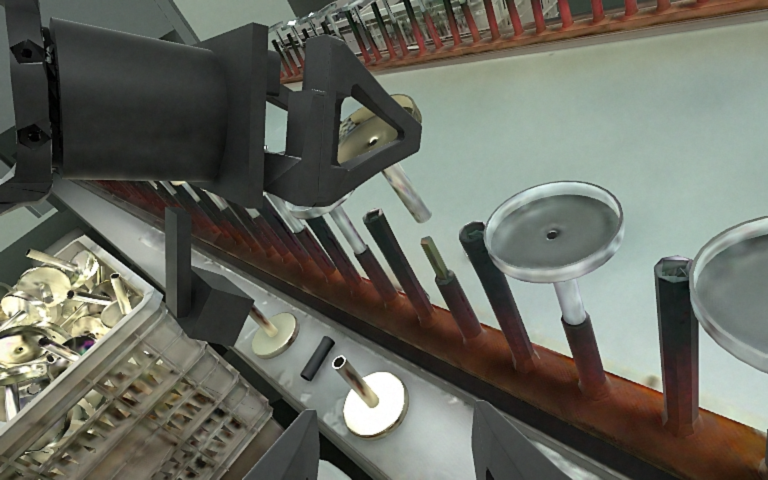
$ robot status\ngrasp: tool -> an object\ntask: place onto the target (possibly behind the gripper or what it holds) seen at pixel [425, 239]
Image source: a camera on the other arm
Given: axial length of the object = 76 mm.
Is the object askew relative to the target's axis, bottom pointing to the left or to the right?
right
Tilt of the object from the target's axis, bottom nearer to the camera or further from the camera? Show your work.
If it were straight, the object would be seen about 56° from end-on
It's seen about 52° from end-on
Its back end leans 56 - 52 = 4° nearer to the camera, so its bottom points further from the camera
So: further
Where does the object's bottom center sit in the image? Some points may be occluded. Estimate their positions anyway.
[423, 216]
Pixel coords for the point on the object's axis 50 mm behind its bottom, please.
[387, 163]
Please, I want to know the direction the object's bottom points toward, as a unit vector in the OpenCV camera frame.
[0.50, 0.62, 0.60]
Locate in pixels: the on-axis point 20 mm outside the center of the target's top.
[414, 218]
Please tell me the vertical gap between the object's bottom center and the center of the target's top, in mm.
15.4 mm
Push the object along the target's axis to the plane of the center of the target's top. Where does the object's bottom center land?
[431, 232]
